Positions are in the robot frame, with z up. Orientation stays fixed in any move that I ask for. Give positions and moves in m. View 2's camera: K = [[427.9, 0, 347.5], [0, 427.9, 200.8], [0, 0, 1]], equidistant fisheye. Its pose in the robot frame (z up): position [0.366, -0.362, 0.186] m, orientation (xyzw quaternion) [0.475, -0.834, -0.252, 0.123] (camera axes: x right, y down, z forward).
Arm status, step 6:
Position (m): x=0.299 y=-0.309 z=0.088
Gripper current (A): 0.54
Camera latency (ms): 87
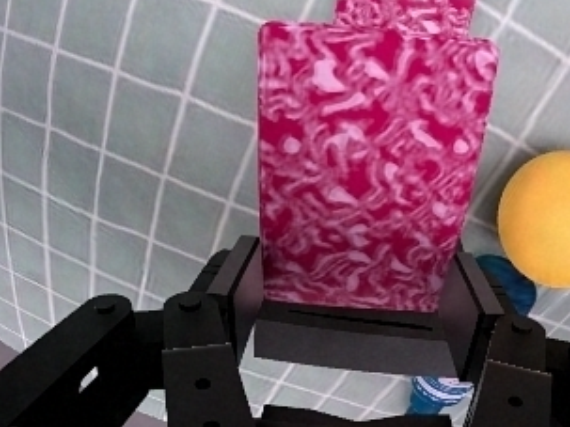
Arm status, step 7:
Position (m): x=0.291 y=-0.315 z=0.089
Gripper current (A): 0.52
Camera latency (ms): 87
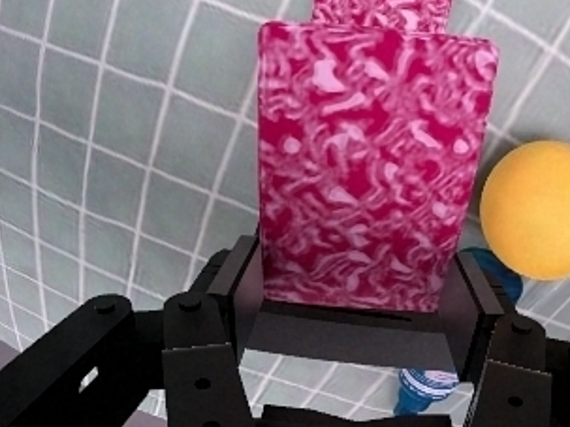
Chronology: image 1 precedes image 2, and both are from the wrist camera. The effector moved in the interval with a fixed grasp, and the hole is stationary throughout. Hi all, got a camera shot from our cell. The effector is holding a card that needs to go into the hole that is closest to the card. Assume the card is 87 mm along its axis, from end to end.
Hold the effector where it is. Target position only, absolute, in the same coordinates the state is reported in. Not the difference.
x=0.291 y=-0.315 z=0.089
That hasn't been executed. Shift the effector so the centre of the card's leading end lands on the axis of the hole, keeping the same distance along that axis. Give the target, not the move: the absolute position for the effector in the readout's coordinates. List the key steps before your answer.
Now at x=0.291 y=-0.315 z=0.089
Move by x=0.001 y=0.001 z=-0.020
x: 0.291 + 0.001 = 0.292
y: -0.315 + 0.001 = -0.314
z: 0.089 - 0.020 = 0.069
Answer: x=0.292 y=-0.314 z=0.069
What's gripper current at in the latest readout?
0.52 A
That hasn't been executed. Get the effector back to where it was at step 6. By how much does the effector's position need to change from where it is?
x=0.008 y=0.006 z=-0.001
